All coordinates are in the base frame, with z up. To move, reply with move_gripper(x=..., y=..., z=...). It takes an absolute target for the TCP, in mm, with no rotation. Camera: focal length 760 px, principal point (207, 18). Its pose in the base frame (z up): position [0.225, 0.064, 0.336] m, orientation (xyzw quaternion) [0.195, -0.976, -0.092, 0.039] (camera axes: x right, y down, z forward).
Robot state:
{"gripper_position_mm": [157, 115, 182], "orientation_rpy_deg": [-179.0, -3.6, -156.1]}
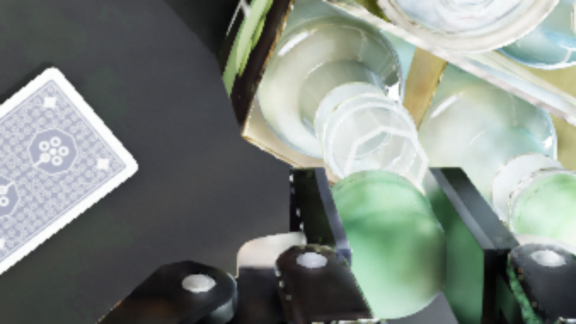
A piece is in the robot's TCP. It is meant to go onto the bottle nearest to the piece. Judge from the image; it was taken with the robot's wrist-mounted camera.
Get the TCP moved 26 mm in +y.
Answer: move_gripper(x=157, y=141, z=182)
